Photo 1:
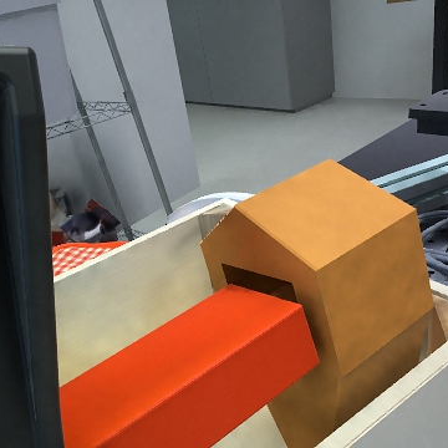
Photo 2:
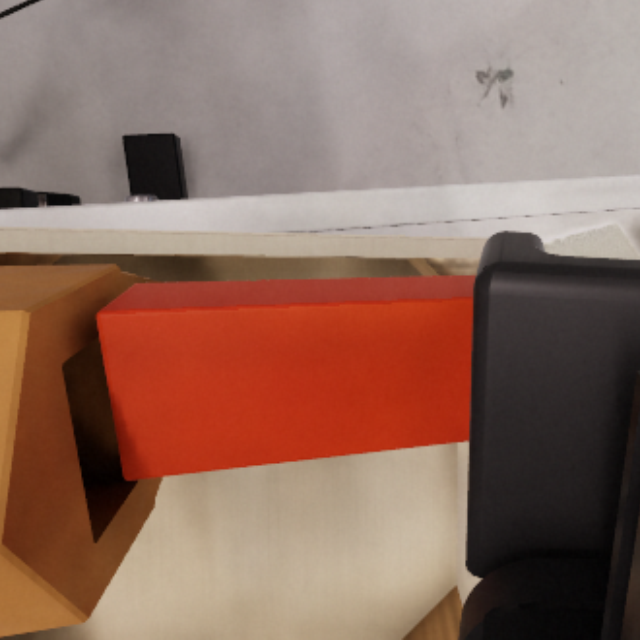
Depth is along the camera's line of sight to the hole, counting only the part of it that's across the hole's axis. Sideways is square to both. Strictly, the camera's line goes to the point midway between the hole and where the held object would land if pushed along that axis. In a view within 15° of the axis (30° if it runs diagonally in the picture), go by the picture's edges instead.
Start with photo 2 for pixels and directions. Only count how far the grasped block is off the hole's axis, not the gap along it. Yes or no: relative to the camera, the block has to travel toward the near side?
No
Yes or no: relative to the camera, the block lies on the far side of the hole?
No
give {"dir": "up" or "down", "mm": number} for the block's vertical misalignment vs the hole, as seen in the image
{"dir": "up", "mm": 7.7}
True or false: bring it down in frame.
True
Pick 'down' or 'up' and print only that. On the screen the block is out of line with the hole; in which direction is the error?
up
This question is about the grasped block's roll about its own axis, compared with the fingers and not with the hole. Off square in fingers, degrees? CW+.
+3.2°
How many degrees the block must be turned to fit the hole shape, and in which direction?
1.7° clockwise
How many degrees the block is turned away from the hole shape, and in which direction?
1.7° counterclockwise
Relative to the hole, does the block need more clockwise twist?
Yes.
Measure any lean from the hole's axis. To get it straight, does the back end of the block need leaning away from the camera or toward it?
Toward the camera
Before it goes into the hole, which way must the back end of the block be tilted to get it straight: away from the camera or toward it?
The back end must be tilted 1.6° toward the camera.
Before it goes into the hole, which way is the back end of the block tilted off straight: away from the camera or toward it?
The back end is tilted 1.6° away from the camera.
